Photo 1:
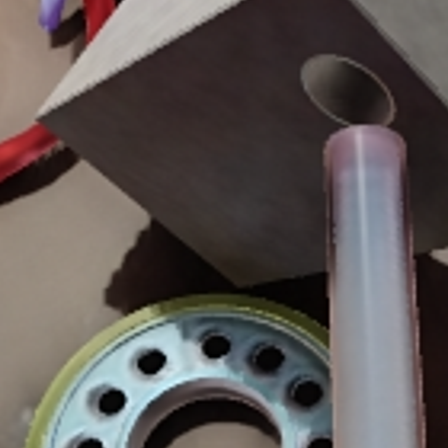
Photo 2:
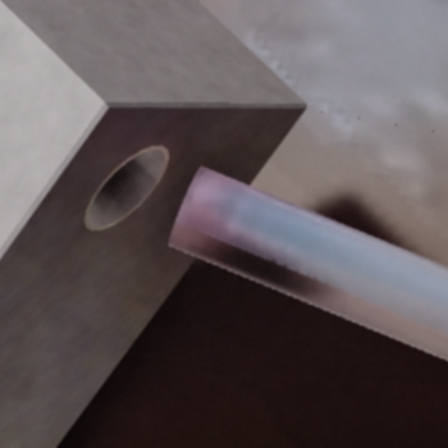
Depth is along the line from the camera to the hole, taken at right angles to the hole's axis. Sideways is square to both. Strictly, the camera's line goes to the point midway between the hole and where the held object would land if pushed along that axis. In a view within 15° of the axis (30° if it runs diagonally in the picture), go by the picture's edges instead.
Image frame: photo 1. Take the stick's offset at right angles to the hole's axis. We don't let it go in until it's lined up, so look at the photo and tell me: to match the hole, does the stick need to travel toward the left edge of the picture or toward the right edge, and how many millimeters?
Toward the left edge, 5 mm
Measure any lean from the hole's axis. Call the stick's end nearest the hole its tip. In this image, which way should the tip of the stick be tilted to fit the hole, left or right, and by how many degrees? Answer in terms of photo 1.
Right, 26.8 degrees
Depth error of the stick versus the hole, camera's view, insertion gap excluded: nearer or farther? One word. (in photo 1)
farther
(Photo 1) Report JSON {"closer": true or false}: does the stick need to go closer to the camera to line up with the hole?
{"closer": true}
